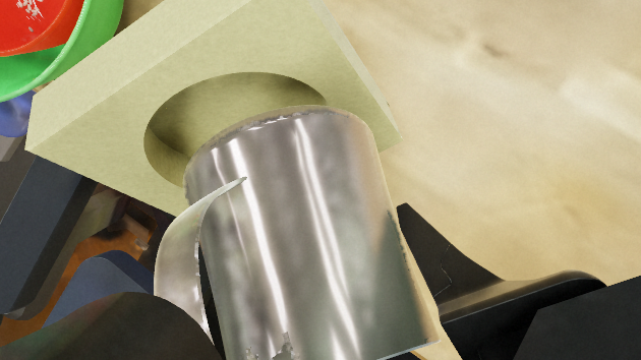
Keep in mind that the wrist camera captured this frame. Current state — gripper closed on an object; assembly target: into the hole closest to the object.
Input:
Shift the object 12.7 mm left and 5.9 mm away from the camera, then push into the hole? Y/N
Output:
No. Swing the object's rear end 3° left and 9° towards the camera, pivoting on its leading end. Then make that move, and push it straight in.
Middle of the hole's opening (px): (244, 143)
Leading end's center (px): (278, 154)
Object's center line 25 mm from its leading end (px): (294, 210)
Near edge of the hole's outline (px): (226, 74)
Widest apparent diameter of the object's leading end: 174 px
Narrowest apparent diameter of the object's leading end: 83 px
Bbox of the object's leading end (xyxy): [189, 101, 359, 194]
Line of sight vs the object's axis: 62°
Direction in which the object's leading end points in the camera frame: [-0.29, -0.87, 0.40]
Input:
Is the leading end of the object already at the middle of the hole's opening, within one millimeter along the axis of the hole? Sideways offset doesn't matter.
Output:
No
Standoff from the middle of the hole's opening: 13.7 mm
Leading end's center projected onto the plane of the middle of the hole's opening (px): (272, 129)
